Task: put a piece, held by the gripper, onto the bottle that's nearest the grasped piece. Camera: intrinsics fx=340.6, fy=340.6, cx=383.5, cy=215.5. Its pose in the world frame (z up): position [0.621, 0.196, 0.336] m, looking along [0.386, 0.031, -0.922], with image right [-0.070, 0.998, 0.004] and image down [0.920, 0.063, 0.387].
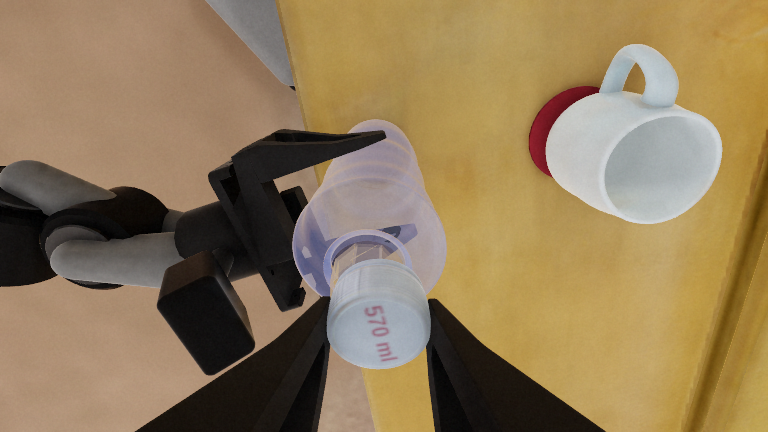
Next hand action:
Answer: Tilt the piece's rear end 4 degrees nearer to the camera, pivoting on its leading end. Move the piece 5.0 mm to the left and 2.3 mm further from the camera. Then guide it straight on.

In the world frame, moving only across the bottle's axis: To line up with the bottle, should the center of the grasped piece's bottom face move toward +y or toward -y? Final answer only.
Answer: -y

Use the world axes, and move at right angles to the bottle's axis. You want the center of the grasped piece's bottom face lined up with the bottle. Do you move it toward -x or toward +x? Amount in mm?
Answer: +x, 2.4 mm

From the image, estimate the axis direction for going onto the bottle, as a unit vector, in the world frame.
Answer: [0.00, 0.00, -1.00]

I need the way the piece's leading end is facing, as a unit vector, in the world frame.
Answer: [-0.06, -0.01, -1.00]

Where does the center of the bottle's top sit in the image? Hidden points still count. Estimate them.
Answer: (365, 294)

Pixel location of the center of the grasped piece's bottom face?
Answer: (379, 295)

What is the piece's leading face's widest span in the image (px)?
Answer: 90 px

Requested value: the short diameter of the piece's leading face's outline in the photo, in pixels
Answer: 71 px

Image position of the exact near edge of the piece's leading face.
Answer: (381, 257)

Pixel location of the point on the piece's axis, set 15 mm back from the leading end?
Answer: (378, 326)

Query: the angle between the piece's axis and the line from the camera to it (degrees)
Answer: 40 degrees

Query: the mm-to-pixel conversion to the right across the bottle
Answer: 2.7

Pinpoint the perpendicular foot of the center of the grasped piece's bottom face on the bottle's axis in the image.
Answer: (364, 300)
